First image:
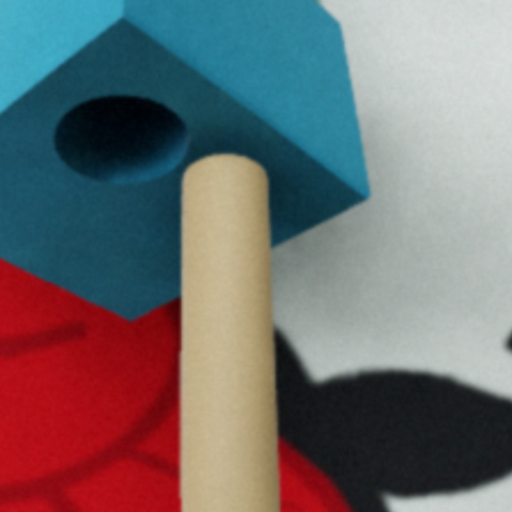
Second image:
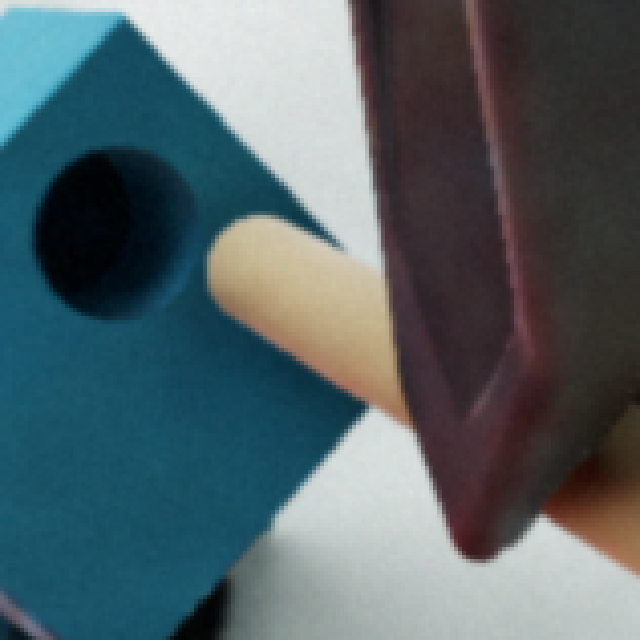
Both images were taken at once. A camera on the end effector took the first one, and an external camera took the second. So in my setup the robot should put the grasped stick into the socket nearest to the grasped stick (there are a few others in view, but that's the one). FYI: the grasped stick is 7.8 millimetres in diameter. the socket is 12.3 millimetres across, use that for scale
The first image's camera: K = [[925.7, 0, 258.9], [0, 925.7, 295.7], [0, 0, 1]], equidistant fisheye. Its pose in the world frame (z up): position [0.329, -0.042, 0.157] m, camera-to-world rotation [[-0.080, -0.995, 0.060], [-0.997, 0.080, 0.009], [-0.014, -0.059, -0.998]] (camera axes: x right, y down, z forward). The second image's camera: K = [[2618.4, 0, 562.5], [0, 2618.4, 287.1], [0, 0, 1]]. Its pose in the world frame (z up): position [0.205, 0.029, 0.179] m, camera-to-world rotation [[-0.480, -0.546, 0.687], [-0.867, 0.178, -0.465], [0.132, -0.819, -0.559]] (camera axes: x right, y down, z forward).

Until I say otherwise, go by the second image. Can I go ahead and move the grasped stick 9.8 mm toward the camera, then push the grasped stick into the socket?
Not yet. Swing the grasped stick's rear end 6° up in the image, pivoting on its leading end. Then make that move, and guide it straight in.
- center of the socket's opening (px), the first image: (121, 141)
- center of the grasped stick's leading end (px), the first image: (225, 174)
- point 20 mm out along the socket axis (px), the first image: (117, 336)
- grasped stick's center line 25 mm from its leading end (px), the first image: (229, 438)
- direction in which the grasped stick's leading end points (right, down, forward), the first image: [-0.03, -0.91, 0.42]
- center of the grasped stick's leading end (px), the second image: (254, 266)
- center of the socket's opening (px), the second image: (119, 234)
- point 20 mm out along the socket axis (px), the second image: (225, 262)
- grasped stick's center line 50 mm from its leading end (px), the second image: (579, 455)
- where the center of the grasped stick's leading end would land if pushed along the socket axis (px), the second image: (244, 263)
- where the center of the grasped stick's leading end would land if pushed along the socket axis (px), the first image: (224, 158)
